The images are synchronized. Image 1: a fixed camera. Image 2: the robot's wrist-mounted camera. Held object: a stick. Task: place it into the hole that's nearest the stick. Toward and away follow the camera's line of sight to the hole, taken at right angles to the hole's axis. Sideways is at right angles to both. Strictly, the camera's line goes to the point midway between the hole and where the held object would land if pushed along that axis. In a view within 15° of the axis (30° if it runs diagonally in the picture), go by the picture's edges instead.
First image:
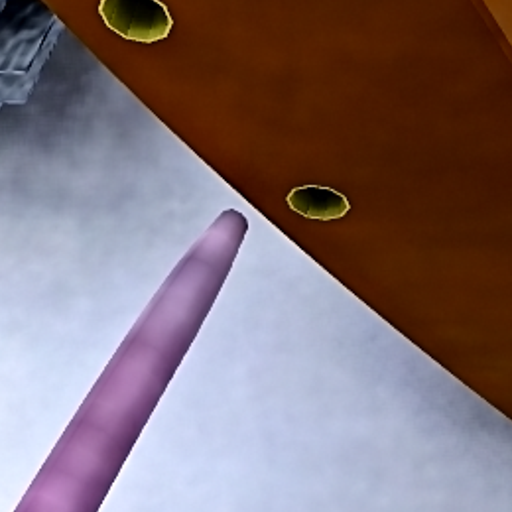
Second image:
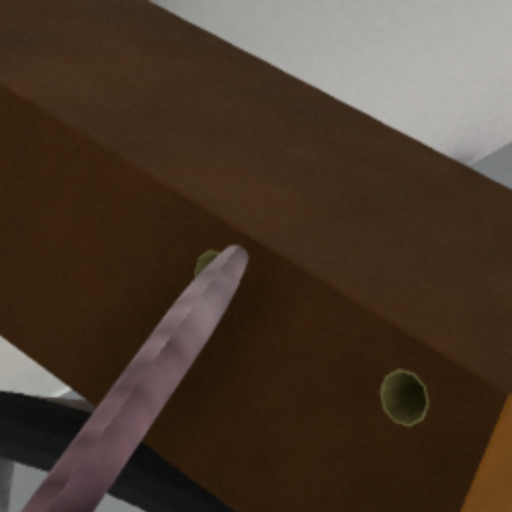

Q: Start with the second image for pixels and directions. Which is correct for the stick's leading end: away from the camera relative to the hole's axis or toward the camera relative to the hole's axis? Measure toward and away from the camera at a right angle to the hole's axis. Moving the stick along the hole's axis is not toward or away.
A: Toward

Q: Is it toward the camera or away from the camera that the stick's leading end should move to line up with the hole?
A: Away

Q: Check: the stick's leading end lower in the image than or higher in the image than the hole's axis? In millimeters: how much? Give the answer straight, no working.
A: Higher, 1.4 mm

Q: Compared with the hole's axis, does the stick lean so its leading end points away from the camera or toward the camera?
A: Away

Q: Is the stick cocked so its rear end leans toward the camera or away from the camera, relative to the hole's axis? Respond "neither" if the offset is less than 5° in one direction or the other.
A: Toward

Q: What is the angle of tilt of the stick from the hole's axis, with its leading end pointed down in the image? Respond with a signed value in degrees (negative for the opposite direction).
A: -19

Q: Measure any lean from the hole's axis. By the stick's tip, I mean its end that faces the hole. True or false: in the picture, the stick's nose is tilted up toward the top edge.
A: True
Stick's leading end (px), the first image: [234, 222]
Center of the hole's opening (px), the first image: [318, 202]
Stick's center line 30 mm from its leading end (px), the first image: [78, 473]
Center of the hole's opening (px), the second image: [214, 276]
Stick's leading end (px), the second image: [235, 257]
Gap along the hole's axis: 3.6 mm
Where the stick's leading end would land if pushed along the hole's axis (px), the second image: [259, 251]
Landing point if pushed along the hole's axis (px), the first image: [240, 186]

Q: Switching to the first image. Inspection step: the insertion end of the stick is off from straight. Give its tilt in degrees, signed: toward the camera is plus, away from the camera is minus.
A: -25°

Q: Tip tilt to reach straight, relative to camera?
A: 25° toward the camera.
